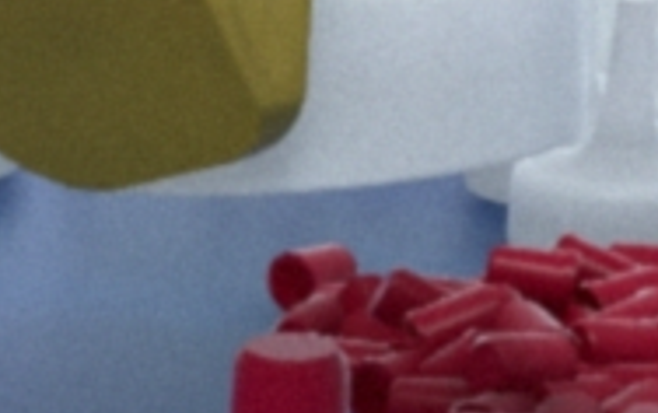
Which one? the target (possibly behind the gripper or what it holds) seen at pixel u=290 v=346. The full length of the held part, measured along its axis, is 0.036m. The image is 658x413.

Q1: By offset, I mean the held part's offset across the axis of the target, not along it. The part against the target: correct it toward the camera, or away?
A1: toward the camera

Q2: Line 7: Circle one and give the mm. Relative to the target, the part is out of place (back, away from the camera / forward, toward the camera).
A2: Back, away from the camera, 1.1 mm

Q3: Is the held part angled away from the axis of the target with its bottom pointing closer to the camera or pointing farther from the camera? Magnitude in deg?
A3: closer, 3°

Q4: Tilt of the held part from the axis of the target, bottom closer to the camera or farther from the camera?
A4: closer

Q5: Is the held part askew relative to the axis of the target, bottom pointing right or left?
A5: right

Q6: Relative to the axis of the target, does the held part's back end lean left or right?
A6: left

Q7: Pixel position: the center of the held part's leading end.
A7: (315, 144)

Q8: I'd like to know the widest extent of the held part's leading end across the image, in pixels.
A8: 533 px

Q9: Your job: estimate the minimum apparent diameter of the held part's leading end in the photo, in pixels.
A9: 84 px

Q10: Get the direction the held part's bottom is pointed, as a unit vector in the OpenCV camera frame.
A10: [0.10, 0.94, 0.32]

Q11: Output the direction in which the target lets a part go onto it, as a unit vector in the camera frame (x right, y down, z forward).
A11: [0.02, 0.93, 0.38]

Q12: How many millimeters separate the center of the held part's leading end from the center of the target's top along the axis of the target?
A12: 12.6 mm

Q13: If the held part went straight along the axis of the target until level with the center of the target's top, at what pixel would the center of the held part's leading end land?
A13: (309, 341)
